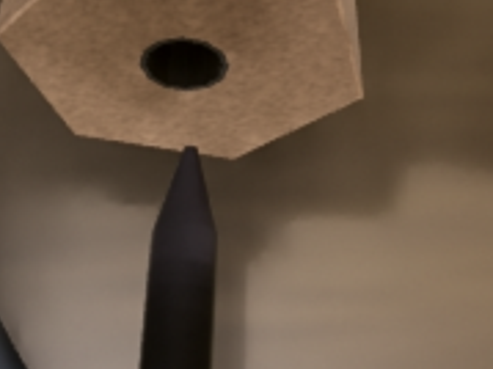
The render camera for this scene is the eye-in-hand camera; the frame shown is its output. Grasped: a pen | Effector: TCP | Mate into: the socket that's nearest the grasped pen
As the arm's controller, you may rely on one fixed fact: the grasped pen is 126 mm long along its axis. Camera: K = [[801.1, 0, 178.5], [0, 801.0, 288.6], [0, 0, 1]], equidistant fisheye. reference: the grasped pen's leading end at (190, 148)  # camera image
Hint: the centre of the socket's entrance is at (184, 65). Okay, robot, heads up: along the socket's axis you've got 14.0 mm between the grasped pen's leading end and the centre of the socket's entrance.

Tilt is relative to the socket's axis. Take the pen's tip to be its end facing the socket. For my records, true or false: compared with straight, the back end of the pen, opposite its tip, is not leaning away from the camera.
False

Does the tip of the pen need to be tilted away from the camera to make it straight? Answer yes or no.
yes

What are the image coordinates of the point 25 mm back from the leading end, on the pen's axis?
(178, 328)

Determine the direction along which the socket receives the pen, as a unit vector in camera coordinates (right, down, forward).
[0.06, -0.93, 0.36]

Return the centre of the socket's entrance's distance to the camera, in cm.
11.8 cm

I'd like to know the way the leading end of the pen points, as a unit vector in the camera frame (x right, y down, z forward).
[0.07, -0.97, 0.24]

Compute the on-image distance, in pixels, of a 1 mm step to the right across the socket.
6.9

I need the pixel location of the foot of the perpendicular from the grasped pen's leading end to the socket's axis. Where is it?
(178, 146)

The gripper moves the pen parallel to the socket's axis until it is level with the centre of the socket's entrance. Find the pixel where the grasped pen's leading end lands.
(195, 66)
